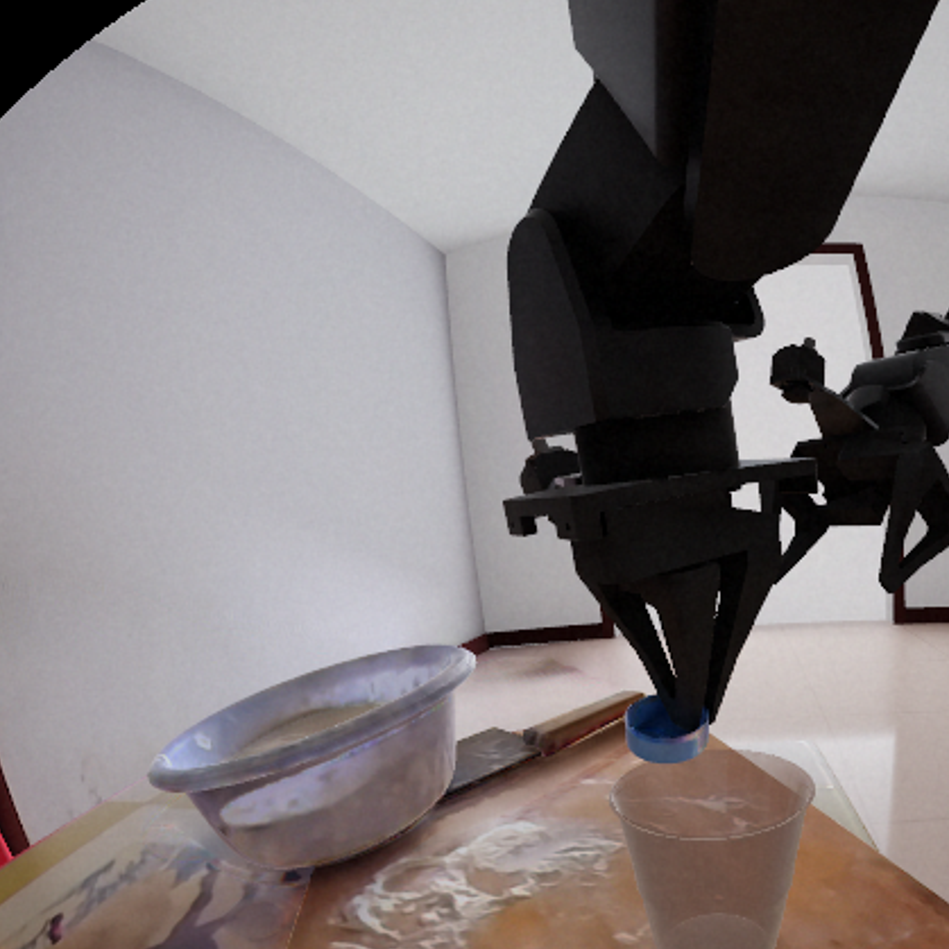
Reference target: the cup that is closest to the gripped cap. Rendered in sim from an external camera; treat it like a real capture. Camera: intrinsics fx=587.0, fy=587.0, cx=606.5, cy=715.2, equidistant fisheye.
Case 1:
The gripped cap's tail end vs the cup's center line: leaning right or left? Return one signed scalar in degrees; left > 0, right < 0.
-3
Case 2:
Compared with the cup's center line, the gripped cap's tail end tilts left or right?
Right
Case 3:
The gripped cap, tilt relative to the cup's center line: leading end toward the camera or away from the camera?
Away
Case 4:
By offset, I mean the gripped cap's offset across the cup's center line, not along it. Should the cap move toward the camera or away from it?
toward
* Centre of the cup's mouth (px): [711, 786]
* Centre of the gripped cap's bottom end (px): [667, 740]
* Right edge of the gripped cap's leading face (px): [708, 738]
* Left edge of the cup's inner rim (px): [611, 792]
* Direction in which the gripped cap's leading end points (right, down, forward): [0.09, 0.84, 0.54]
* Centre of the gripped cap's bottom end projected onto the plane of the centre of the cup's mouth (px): [668, 755]
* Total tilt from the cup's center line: 16°
